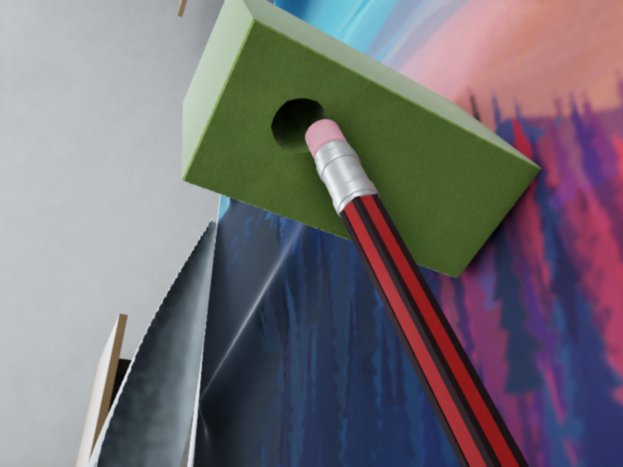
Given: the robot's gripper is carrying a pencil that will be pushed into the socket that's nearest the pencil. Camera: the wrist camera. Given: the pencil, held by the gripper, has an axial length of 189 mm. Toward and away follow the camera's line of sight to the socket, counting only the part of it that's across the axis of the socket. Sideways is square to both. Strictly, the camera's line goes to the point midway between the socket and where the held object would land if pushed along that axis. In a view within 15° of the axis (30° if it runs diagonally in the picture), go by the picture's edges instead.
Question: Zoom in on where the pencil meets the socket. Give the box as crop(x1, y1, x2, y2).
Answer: crop(210, 70, 380, 240)
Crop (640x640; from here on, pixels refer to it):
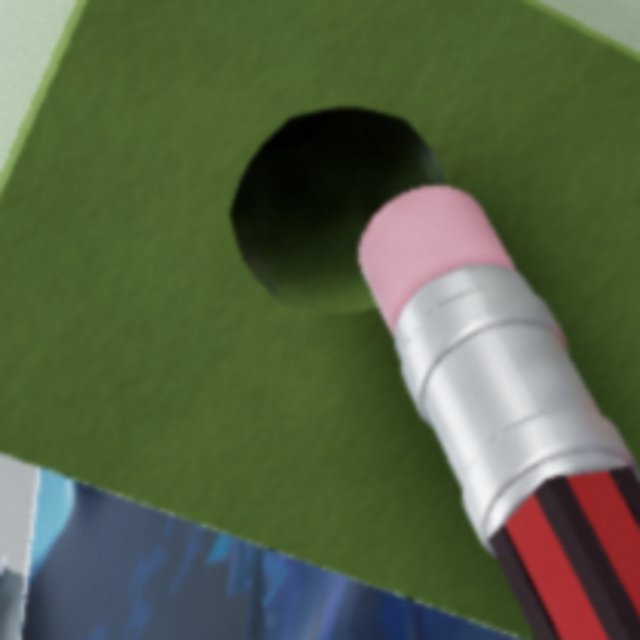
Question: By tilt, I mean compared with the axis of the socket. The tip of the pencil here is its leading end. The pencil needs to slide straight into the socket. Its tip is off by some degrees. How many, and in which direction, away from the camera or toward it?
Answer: 19 degrees, toward the camera.
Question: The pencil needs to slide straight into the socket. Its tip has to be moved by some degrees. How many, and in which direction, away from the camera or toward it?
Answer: 19 degrees, away from the camera.
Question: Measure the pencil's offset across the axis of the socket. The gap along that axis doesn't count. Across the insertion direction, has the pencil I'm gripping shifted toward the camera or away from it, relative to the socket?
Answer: It has shifted away from the camera.
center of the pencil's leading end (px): (418, 233)
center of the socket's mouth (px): (342, 213)
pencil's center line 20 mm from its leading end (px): (554, 495)
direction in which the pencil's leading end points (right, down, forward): [-0.31, -0.74, 0.59]
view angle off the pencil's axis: 44°
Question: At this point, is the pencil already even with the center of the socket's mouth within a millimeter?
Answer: yes
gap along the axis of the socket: 1.0 mm
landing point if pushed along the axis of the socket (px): (414, 226)
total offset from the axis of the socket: 4.1 mm
